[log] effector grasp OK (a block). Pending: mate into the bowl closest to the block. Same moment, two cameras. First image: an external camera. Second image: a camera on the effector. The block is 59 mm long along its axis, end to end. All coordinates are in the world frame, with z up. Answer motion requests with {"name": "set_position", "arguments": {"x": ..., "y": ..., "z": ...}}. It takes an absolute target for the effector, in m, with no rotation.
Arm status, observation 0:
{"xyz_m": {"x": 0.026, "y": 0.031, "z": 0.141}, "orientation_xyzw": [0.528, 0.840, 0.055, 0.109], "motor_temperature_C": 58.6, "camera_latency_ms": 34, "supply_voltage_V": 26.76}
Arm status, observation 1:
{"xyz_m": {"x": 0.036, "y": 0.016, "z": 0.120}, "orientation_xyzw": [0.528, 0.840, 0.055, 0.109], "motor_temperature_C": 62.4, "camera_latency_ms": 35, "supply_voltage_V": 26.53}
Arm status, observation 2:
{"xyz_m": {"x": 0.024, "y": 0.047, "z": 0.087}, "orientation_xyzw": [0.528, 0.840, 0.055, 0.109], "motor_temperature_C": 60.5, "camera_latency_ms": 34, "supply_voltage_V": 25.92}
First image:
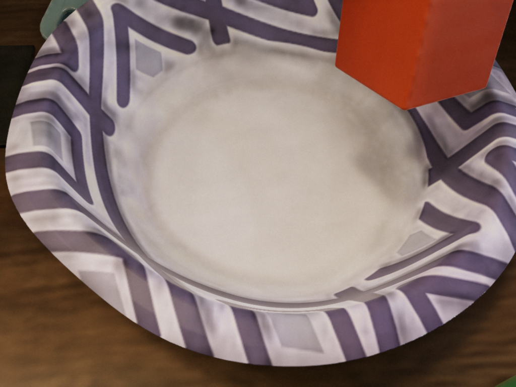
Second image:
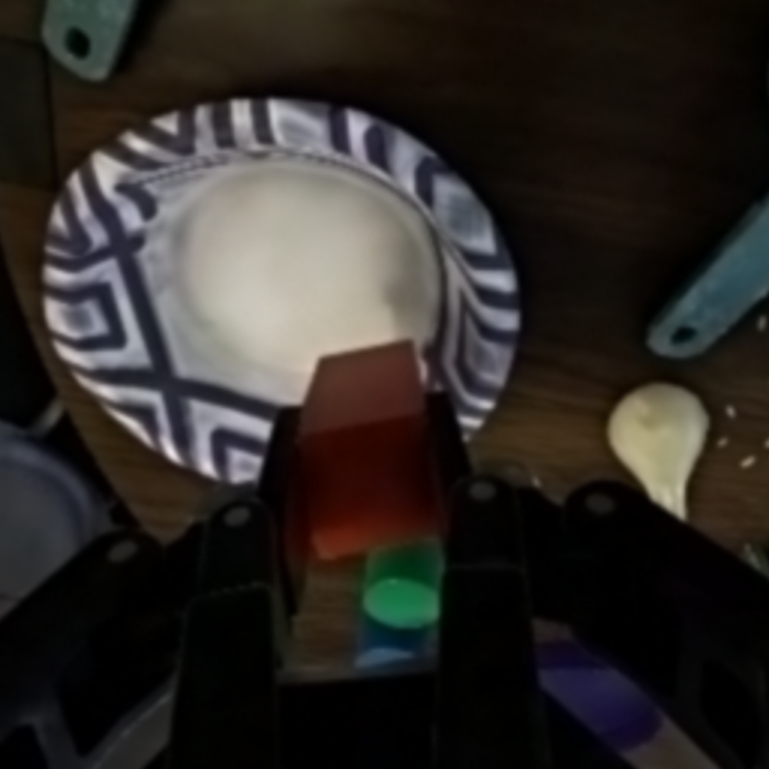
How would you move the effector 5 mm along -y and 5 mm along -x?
{"name": "set_position", "arguments": {"x": 0.019, "y": 0.042, "z": 0.087}}

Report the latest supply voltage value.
25.92 V

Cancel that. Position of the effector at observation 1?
{"x": 0.036, "y": 0.016, "z": 0.120}
